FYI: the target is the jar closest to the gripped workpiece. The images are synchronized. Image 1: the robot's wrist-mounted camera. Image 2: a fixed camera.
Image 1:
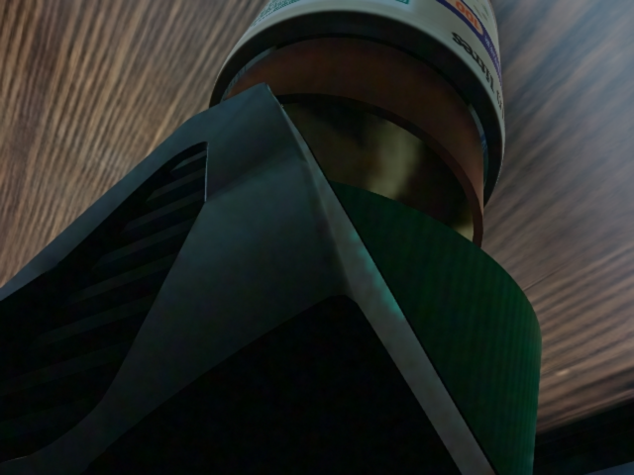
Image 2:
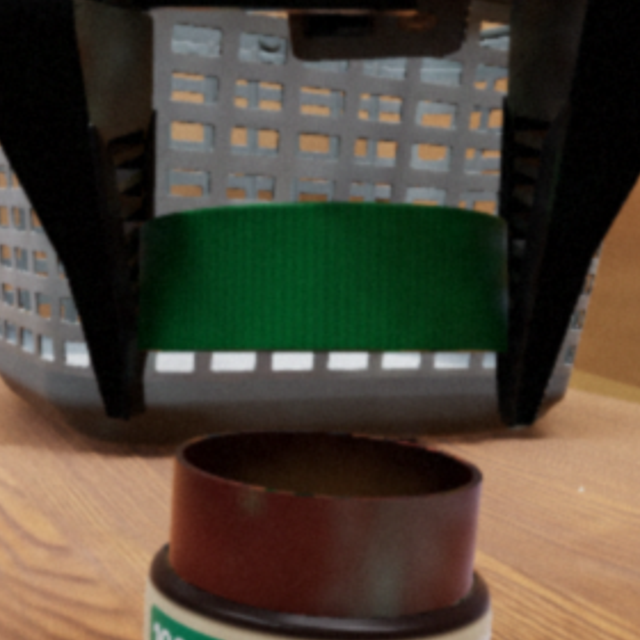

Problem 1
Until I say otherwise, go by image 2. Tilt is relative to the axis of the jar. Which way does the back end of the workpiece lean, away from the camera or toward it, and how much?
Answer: Away from the camera, 7.1 degrees.

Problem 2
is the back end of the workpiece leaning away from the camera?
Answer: yes

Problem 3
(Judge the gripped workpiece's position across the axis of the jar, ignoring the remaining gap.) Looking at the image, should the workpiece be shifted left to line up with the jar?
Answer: No

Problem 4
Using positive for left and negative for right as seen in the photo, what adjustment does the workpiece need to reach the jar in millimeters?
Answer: -2.7 mm

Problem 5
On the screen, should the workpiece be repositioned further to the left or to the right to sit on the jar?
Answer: It should be repositioned further to the right.

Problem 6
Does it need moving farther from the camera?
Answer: Yes.

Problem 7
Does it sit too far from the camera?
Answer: No.

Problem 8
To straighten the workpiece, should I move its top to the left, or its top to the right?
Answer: Top to the right

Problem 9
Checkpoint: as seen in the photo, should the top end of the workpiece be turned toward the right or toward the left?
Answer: right

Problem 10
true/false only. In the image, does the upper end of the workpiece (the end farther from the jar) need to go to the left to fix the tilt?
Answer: false
